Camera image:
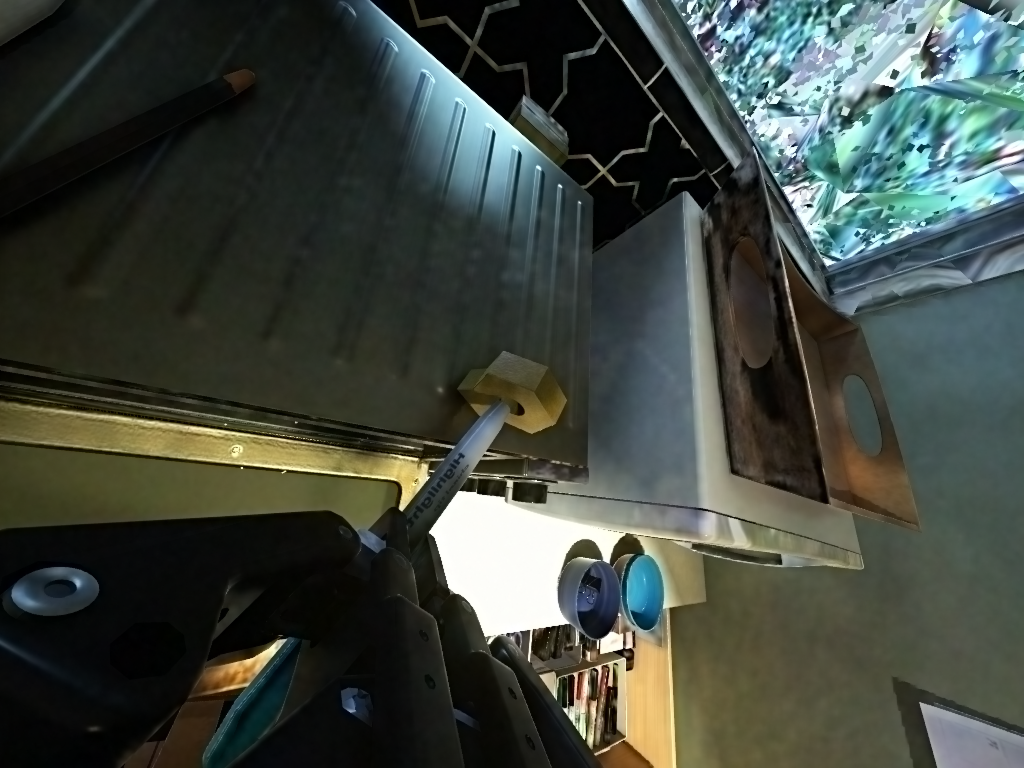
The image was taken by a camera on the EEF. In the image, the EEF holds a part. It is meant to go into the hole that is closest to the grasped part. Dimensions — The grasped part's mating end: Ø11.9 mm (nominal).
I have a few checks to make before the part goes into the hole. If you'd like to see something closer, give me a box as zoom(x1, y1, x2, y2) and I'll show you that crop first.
zoom(420, 360, 540, 480)
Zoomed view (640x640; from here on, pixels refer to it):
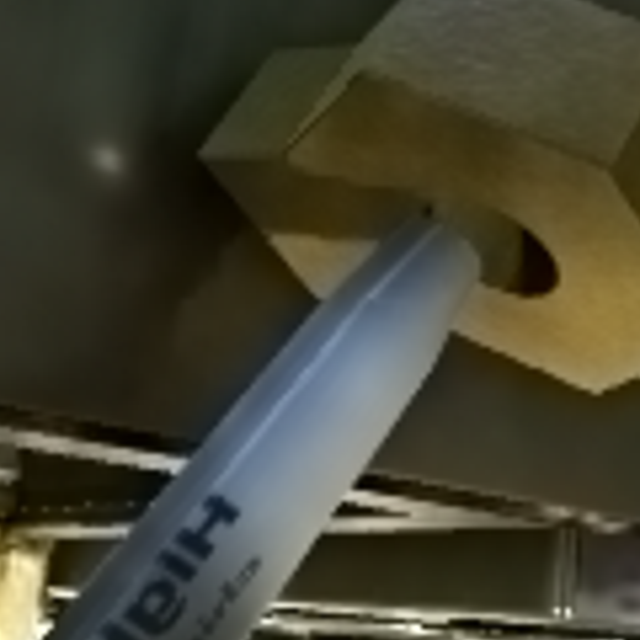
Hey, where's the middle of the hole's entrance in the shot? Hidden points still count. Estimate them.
(489, 247)
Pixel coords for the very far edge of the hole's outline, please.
(470, 277)
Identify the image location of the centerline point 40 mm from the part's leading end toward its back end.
(199, 569)
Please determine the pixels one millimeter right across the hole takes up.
9.6
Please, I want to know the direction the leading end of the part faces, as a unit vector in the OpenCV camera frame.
[0.53, -0.67, 0.52]
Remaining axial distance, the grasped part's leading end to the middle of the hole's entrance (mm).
4.0 mm
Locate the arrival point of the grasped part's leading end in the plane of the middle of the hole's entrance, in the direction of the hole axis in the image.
(462, 217)
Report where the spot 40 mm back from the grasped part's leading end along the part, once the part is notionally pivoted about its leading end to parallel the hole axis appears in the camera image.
(232, 592)
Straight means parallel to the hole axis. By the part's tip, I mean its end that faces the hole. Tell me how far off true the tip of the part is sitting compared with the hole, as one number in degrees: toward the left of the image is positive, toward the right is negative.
-5.1°
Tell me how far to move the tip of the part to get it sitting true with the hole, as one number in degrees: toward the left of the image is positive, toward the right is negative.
5.1°
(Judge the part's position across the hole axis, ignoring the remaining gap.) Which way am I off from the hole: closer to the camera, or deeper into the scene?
Closer to the camera.
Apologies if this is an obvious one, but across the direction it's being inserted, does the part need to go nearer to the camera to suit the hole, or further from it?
further
